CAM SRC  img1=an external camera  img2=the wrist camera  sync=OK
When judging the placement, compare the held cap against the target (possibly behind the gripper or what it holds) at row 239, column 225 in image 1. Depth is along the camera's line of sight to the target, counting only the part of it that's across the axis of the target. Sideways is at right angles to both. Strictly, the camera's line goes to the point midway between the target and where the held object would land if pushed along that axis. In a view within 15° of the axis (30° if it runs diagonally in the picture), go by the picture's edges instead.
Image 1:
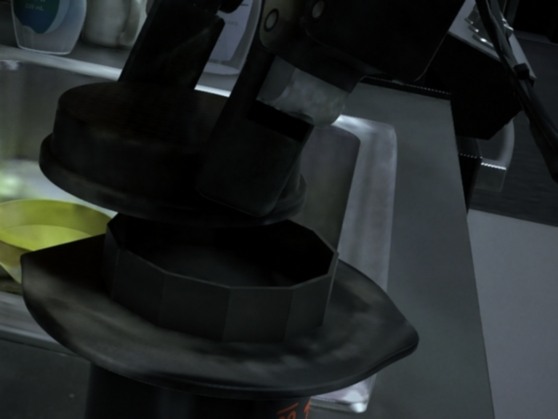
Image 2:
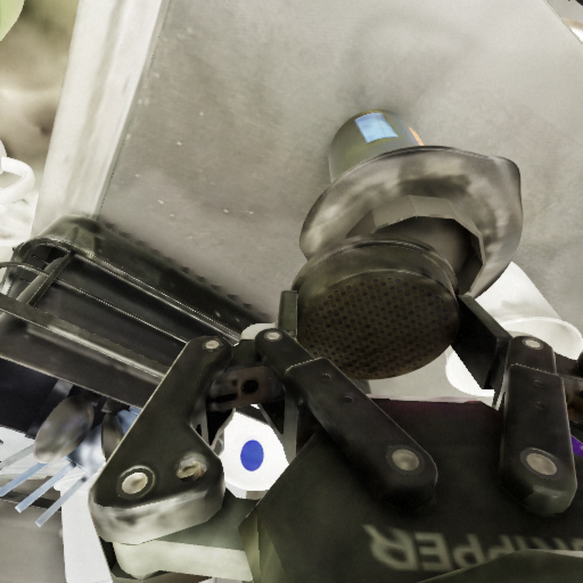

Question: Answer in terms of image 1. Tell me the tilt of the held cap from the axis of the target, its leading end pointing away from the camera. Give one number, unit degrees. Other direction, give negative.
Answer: 0

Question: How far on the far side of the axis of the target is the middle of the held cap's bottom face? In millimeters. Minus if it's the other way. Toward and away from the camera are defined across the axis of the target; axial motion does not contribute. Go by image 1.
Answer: +14

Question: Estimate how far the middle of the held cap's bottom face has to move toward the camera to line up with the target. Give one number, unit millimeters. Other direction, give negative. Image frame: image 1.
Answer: +14
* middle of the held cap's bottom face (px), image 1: [174, 178]
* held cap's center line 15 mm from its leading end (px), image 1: [182, 126]
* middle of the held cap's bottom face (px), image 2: [370, 302]
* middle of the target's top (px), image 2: [412, 273]
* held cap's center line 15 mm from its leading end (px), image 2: [375, 327]
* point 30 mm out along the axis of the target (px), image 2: [429, 321]
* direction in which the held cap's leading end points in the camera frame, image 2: [0.02, -0.67, 0.74]
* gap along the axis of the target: 10 mm
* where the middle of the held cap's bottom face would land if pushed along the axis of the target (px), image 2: [367, 287]
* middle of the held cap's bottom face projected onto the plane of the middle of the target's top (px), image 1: [169, 212]
